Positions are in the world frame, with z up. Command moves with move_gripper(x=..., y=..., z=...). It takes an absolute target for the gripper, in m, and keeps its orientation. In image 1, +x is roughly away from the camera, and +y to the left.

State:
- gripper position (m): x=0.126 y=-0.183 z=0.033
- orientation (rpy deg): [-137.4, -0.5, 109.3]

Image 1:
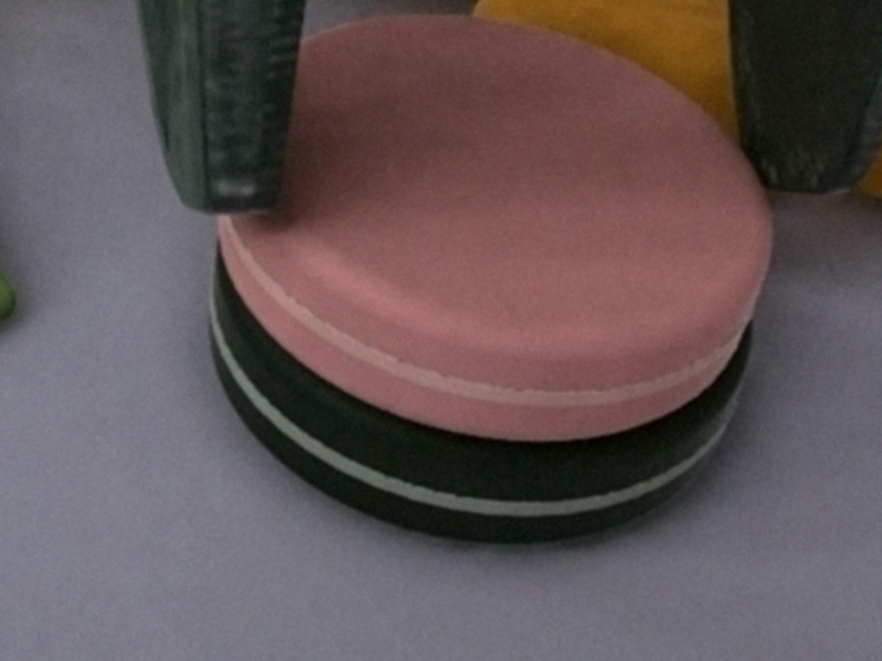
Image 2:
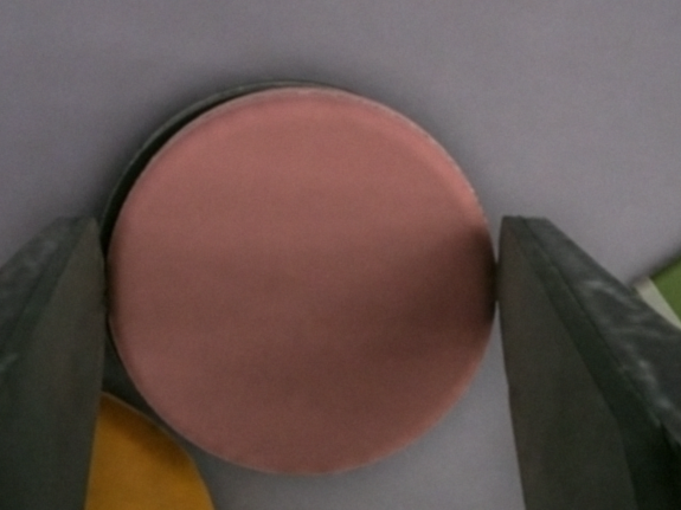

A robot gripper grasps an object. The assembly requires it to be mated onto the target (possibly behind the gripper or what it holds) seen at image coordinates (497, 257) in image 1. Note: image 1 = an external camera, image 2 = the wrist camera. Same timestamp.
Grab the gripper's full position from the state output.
x=0.126 y=-0.183 z=0.033
